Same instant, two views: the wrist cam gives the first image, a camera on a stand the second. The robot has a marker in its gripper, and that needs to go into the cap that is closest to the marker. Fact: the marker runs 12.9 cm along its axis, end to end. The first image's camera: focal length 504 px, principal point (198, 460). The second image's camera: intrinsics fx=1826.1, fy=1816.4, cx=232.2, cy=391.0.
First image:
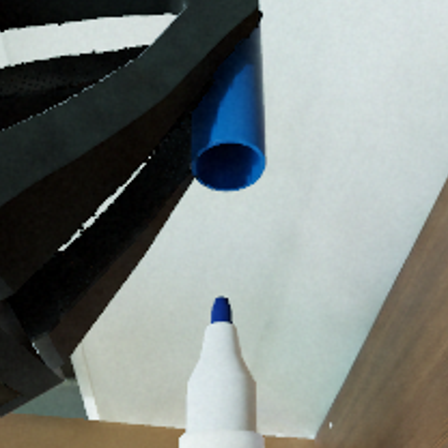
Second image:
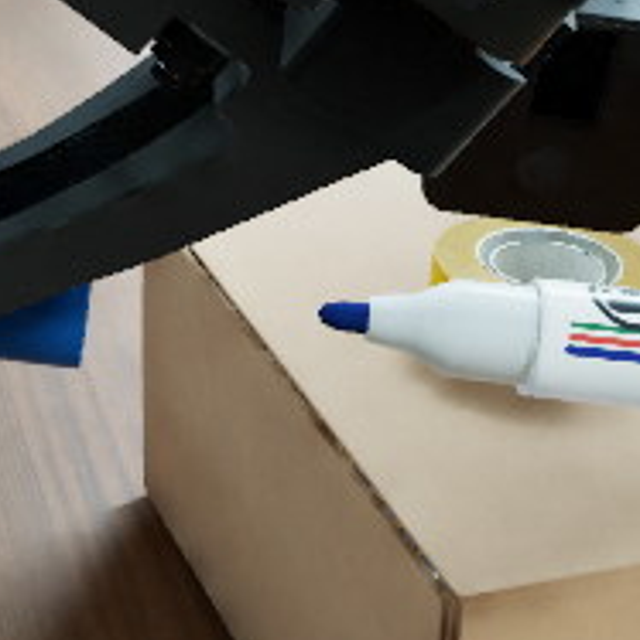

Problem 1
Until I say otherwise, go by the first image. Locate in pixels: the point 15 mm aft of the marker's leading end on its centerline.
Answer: (221, 371)

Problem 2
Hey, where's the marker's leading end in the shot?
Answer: (221, 296)

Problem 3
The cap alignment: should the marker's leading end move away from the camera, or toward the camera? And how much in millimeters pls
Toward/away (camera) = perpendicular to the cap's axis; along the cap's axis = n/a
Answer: 3 mm away

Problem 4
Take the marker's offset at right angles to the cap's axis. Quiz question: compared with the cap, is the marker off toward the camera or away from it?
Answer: Toward it

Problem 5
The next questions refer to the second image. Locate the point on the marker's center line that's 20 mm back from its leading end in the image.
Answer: (469, 330)

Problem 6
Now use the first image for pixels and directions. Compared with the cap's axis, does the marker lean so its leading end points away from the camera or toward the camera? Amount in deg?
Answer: 0°

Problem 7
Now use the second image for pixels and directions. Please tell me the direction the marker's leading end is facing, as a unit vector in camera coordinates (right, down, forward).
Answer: [-0.99, -0.11, -0.06]

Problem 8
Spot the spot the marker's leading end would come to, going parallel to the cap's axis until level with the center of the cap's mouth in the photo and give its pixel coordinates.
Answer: (90, 285)

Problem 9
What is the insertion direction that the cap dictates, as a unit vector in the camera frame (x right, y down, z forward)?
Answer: [-0.99, -0.12, -0.06]

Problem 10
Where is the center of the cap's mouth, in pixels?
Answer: (87, 310)

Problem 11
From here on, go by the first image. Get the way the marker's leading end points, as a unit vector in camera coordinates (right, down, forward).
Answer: [0.01, -0.99, 0.14]

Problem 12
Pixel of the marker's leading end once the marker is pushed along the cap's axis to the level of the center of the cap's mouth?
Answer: (219, 156)

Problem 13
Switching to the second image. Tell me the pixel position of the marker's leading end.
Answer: (317, 313)

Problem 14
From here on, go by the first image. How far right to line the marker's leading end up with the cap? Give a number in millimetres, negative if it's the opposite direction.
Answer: +2

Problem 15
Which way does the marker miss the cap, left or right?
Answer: left

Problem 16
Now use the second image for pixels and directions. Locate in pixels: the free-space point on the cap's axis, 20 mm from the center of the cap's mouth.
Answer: (243, 329)

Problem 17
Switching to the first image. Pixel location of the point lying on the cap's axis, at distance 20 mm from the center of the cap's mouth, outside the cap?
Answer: (229, 258)

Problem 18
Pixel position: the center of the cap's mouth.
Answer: (228, 167)

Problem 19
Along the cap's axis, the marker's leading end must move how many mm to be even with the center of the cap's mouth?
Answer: 29 mm

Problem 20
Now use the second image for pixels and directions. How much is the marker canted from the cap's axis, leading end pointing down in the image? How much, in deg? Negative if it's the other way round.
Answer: +1
